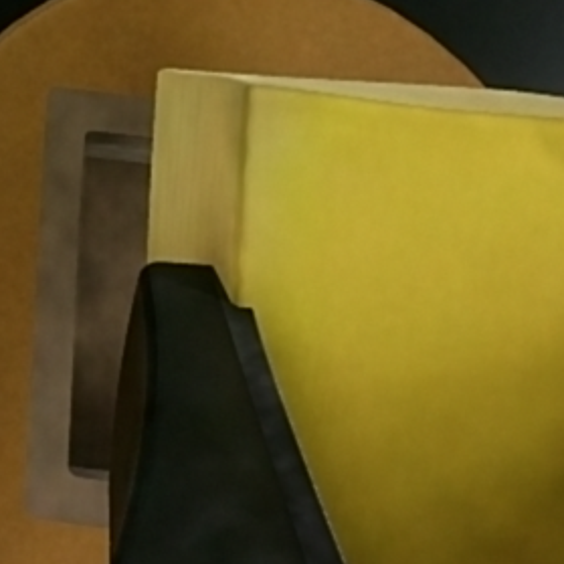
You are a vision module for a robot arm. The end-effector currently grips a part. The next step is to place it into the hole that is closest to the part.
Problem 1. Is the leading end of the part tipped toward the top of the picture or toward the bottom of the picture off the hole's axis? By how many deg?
13° up

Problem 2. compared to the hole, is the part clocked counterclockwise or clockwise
counterclockwise

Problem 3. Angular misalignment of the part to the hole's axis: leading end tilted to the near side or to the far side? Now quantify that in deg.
7° to the far side

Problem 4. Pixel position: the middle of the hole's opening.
(238, 314)

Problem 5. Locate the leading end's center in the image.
(330, 265)

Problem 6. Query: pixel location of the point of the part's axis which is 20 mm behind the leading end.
(403, 312)

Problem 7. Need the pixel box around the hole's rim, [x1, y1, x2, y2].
[67, 130, 401, 506]

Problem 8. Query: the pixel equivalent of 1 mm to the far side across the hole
8.8

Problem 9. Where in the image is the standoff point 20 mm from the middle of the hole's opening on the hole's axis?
(303, 310)

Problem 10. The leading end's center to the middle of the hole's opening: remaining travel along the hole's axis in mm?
29.4 mm

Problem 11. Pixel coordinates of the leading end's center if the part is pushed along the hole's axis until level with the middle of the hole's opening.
(231, 278)

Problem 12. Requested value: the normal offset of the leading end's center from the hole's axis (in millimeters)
3.9
